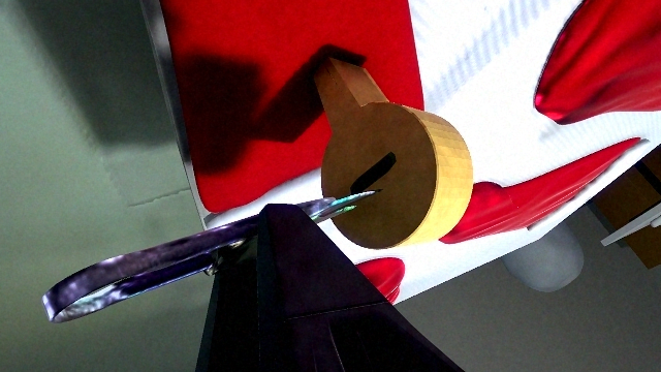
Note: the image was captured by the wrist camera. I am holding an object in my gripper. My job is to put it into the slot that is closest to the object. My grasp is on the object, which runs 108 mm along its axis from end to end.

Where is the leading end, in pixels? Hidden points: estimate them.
[371, 196]
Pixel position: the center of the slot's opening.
[372, 175]
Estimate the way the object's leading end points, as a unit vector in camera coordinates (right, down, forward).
[0.62, -0.17, 0.76]
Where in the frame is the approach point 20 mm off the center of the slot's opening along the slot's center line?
[336, 172]
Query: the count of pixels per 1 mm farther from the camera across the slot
2.1
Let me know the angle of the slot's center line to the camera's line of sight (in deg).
38°
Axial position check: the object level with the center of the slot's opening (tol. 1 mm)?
No
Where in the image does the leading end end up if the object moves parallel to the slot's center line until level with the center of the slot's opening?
[380, 197]
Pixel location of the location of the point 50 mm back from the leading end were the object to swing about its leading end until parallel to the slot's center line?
[262, 195]
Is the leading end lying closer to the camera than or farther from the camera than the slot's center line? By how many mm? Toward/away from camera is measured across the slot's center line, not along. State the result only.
Closer, 5 mm
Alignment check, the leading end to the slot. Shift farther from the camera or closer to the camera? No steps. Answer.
Farther
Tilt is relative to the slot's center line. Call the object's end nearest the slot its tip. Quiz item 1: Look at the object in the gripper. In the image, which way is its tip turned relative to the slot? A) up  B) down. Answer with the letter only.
A
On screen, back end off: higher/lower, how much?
Lower, 11°
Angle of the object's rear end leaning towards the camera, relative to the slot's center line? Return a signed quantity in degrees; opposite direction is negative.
+5
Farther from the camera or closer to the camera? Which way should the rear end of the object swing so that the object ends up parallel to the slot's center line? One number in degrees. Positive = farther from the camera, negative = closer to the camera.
+5
